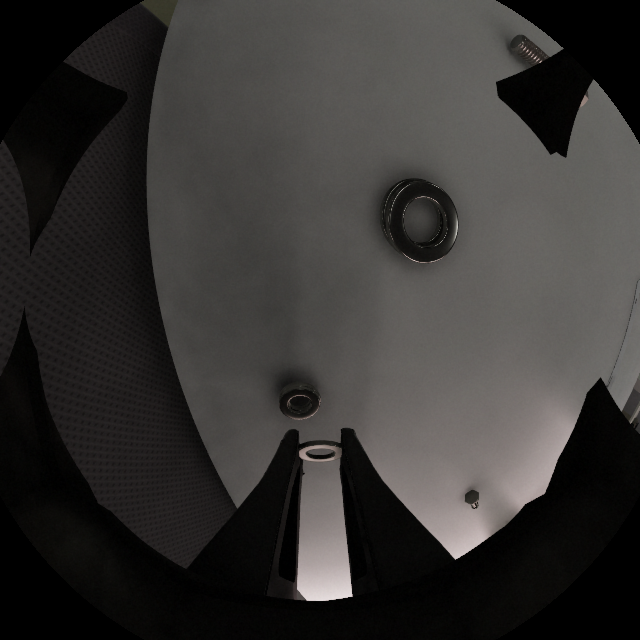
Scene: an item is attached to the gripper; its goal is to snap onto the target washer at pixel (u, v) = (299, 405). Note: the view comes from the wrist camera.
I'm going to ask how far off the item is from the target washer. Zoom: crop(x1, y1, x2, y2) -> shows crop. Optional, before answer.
crop(260, 370, 380, 490)
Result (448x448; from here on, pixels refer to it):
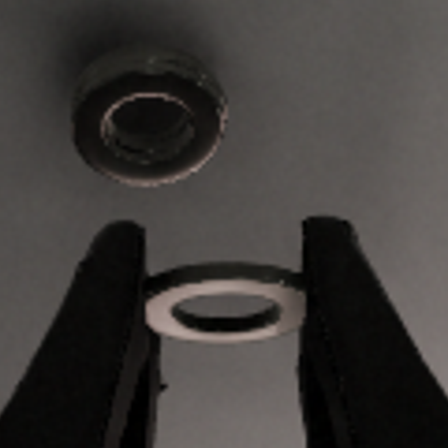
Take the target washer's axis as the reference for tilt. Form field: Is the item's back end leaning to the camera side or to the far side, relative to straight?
The back end leans 17° to the far side.
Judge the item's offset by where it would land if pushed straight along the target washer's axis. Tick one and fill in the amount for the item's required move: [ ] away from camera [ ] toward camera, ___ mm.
Toward camera, 2 mm
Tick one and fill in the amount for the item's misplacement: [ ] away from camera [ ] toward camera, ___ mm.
Away from camera, 2 mm
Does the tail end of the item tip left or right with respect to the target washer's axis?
left
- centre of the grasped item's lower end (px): [225, 298]
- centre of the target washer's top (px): [148, 131]
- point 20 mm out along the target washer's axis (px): [159, 243]
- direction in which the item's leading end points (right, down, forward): [-0.02, -0.61, 0.79]
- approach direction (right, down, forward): [-0.13, -0.34, 0.93]
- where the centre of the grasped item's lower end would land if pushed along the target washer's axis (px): [197, 139]
